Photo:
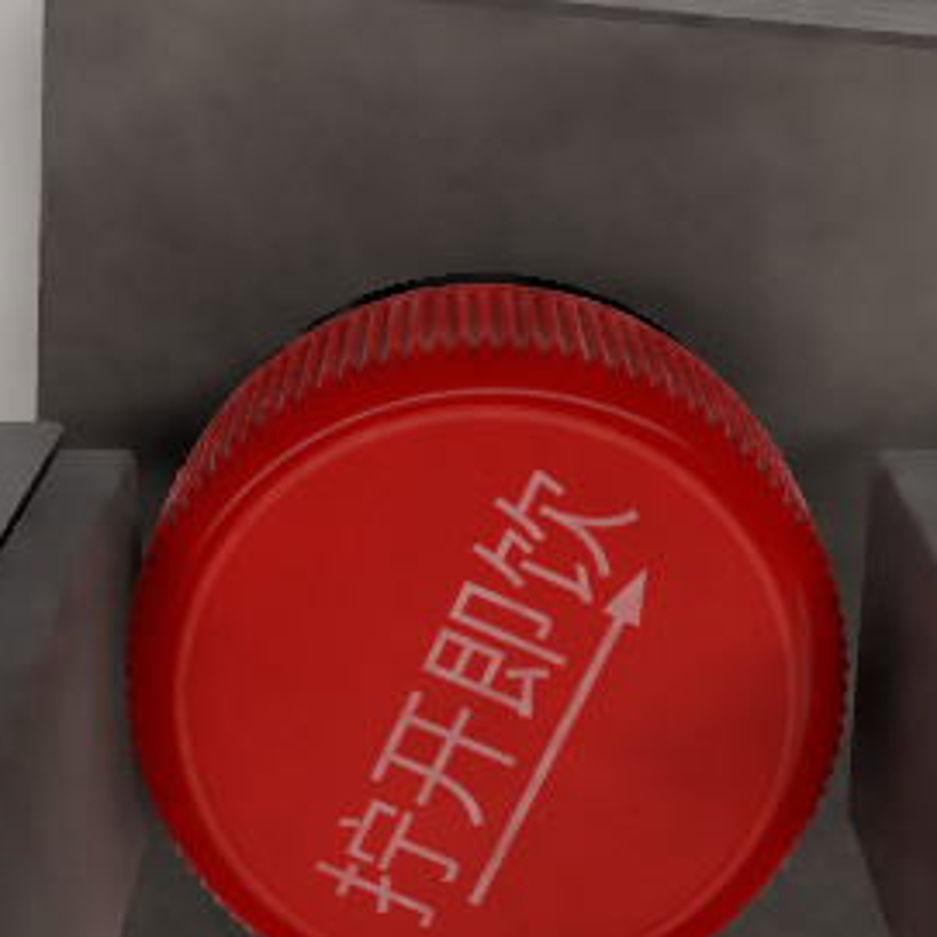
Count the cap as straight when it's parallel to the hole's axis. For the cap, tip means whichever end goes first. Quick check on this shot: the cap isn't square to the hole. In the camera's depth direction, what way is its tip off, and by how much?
Away from the camera, 4°
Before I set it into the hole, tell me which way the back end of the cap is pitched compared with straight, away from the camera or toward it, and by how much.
Toward the camera by 4°
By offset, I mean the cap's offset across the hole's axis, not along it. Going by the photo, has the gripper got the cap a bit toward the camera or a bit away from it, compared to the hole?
A bit toward the camera, 4 mm.
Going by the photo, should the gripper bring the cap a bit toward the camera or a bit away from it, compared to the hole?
A bit away from the camera, 4 mm.
